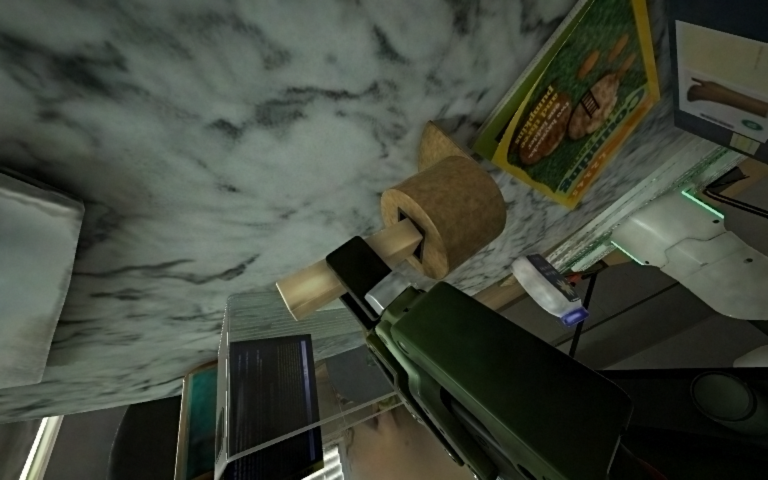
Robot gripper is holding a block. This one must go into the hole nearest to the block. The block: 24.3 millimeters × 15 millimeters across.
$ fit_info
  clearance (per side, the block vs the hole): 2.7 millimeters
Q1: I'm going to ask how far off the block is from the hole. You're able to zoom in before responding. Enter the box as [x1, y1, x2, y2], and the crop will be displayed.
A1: [290, 150, 470, 330]
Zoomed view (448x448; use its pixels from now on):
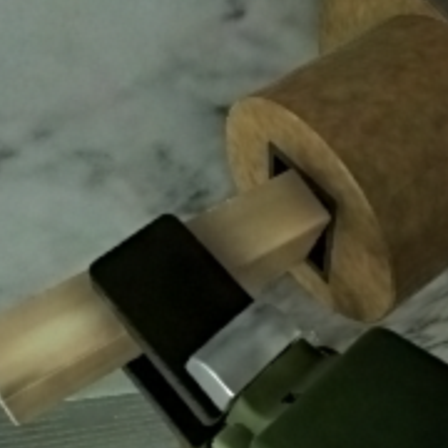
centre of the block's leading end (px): (299, 217)
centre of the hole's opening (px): (299, 215)
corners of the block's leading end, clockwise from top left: (293, 166), (333, 216), (303, 262), (270, 217)
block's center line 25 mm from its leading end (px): (213, 262)
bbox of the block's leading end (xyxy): [270, 166, 333, 262]
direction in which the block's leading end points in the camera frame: [0.82, -0.42, 0.39]
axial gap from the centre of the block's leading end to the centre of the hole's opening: 3.3 mm
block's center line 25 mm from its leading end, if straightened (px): (215, 272)
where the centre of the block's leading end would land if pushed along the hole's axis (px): (309, 210)
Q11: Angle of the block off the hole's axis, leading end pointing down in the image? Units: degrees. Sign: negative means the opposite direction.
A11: 4.5
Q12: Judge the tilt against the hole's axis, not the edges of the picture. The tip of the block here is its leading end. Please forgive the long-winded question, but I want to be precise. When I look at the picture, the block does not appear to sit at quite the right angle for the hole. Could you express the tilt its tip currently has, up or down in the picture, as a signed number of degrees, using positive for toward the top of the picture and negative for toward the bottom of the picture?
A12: -4.5°
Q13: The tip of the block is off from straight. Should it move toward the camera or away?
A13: toward
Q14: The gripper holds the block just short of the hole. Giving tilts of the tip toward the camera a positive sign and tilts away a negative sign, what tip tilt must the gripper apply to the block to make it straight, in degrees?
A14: +5.8°
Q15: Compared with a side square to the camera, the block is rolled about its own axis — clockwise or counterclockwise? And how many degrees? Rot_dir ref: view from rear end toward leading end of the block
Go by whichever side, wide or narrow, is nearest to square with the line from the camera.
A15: 17.8 deg counterclockwise
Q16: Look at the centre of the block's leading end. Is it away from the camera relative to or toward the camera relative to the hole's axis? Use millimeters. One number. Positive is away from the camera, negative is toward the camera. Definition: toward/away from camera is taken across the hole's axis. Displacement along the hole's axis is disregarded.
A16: -7.2
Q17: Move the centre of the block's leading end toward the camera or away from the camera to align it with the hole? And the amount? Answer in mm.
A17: 7.2 mm away
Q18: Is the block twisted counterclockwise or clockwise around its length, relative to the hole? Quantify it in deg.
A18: 13.3 deg clockwise
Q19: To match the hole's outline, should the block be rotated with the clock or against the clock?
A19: against
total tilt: 7.4 deg
